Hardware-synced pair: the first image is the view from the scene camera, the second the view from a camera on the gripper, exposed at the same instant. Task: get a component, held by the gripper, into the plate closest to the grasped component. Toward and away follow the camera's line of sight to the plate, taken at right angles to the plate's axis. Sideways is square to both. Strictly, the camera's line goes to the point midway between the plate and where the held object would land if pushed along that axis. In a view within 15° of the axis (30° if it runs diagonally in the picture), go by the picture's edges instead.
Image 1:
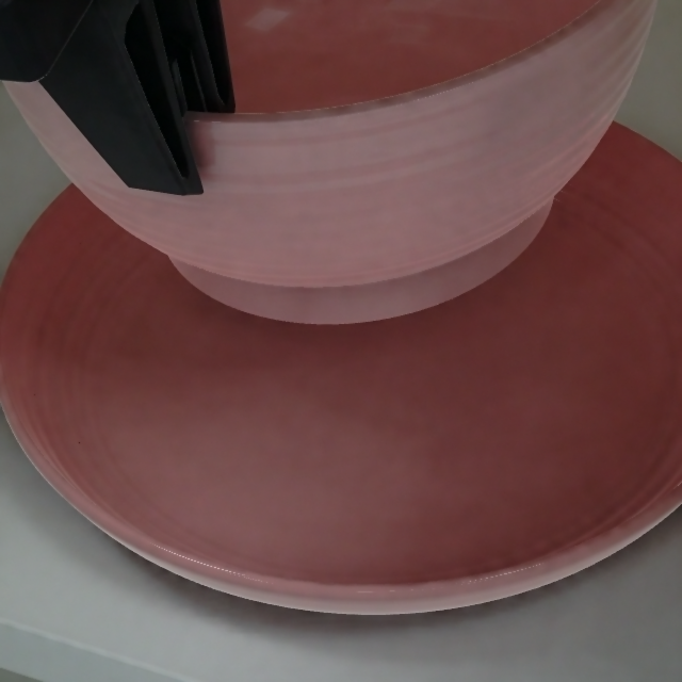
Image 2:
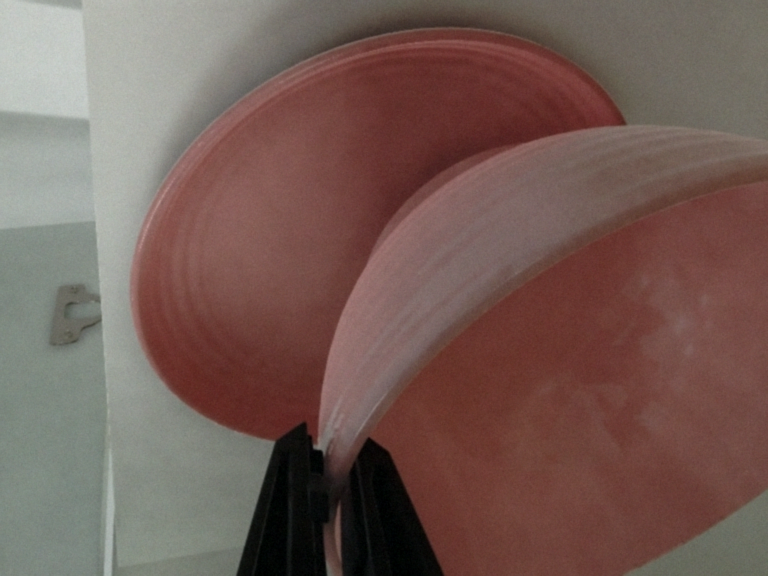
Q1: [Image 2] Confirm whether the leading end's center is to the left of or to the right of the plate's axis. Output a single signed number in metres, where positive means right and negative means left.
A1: +0.0288

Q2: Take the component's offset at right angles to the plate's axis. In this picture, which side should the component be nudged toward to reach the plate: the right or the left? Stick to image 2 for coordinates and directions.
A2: It should be nudged toward the left.

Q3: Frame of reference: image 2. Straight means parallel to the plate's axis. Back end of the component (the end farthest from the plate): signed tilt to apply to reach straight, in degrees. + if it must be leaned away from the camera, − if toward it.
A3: 5°

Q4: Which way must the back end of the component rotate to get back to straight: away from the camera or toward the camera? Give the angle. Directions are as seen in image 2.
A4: Away from the camera, 5°

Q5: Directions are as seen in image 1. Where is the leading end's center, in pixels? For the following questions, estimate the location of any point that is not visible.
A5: (355, 194)

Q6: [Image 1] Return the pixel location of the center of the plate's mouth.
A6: (379, 298)

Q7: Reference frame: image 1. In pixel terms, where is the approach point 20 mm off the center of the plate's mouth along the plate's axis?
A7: (376, 228)

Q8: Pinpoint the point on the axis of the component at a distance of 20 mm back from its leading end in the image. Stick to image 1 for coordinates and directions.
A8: (345, 124)

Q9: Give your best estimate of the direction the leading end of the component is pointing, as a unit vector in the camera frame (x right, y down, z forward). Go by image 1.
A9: [0.12, 0.74, 0.66]

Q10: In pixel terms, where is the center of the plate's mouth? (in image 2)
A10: (407, 294)

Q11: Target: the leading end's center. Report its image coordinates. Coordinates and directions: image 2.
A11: (494, 272)

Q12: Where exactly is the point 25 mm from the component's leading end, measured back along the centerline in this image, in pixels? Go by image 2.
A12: (530, 321)

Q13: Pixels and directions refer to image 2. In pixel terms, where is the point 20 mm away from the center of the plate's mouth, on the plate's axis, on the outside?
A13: (427, 337)

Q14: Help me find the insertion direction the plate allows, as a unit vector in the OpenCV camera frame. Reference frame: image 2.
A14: [-0.29, -0.66, 0.69]

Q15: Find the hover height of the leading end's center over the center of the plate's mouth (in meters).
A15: 0.0068

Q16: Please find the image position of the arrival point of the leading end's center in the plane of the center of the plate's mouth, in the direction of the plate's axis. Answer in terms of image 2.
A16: (486, 260)

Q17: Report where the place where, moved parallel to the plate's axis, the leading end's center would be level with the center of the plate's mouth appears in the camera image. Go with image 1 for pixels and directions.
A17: (356, 217)
